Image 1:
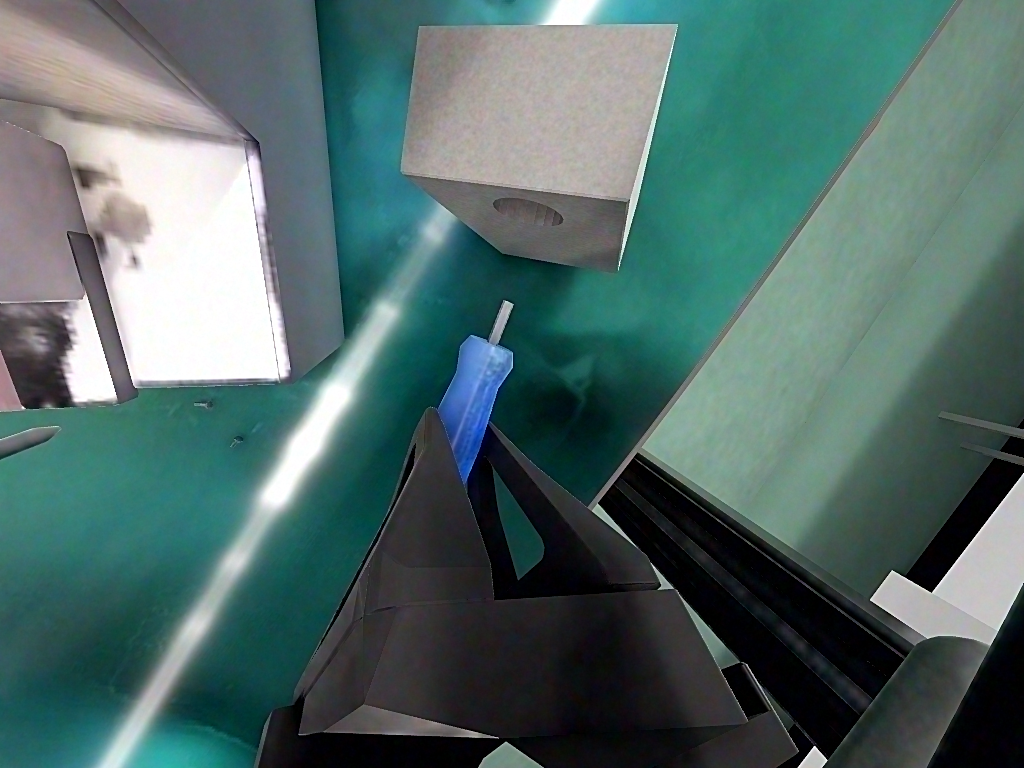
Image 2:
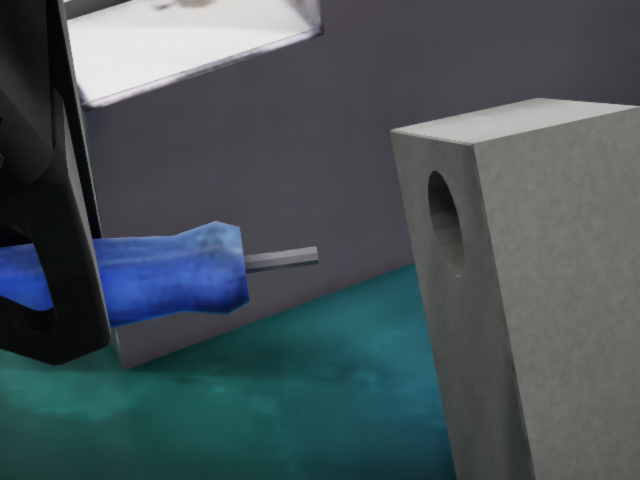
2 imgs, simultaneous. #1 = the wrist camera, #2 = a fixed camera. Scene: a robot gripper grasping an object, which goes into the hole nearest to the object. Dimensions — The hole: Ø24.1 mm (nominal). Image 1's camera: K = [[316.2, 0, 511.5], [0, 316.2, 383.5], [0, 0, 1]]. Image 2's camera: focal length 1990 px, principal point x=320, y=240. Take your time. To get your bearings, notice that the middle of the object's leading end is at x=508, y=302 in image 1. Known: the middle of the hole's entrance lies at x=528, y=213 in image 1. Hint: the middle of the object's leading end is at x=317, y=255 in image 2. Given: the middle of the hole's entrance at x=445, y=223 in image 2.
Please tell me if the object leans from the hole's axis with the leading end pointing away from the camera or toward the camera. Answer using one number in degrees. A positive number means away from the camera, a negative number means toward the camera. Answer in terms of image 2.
-9

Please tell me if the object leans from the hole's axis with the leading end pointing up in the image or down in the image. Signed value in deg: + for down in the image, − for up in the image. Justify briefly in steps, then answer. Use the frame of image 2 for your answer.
Leading end at x=317, y=255
50 mm back along its center line: x=89, y=285
If it were straight, that would be at x=92, y=306
The difference has a component of 21.1 px up in the image
At about 4.64 px/mm, that's 21.1 / 4.64 = 4.5 mm
Its rear end leans asin(4.5 / 50) = 5° that way, so its leading end points down in the image
Answer: 5
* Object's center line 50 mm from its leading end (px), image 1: x=459, y=426
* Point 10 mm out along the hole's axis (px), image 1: x=521, y=244
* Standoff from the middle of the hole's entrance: 29.6 mm
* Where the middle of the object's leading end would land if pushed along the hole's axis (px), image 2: x=445, y=225
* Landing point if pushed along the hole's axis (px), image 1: x=527, y=213
